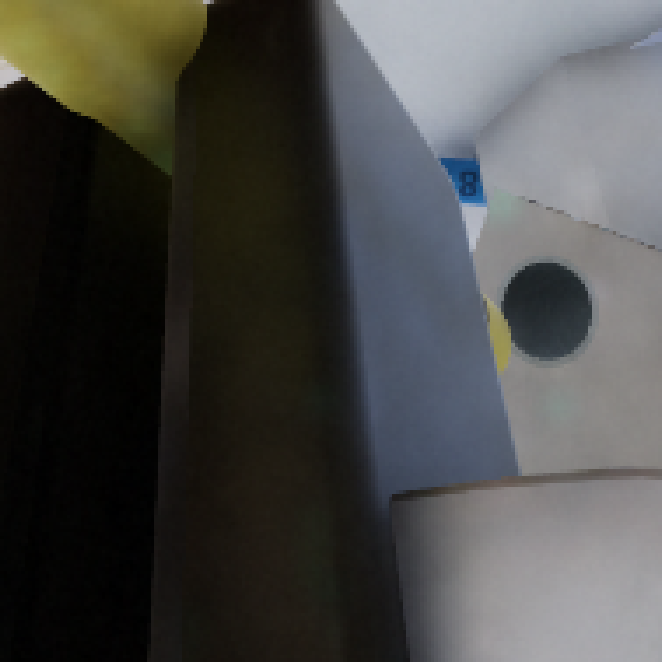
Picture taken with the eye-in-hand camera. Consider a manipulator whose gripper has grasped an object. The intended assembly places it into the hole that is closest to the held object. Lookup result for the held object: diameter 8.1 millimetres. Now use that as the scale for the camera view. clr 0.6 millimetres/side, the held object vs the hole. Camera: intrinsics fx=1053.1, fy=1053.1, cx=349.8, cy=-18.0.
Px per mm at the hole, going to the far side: 9.8
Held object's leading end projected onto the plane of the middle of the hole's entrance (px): [532, 354]
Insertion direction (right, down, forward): [0.50, 0.33, 0.80]

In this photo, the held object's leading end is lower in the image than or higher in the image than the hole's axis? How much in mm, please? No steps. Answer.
4 mm lower

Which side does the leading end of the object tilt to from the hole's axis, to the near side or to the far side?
Far side

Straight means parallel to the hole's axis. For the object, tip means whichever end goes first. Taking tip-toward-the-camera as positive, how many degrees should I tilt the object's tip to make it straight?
3 degrees

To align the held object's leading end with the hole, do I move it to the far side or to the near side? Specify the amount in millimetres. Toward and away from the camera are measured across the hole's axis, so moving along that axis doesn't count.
1 mm to the near side

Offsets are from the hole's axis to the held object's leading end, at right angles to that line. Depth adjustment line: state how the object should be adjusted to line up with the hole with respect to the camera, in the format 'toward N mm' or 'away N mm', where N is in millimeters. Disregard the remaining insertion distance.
toward 1 mm
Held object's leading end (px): [468, 345]
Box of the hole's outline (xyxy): [502, 261, 591, 360]
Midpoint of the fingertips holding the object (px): [241, 142]

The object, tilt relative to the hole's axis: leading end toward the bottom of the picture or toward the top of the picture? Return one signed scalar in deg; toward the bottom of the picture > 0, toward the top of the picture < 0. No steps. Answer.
13

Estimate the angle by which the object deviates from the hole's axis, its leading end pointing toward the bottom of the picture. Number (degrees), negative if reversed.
13
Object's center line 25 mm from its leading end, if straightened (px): [316, 325]
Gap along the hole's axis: 15 mm
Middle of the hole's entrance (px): [545, 310]
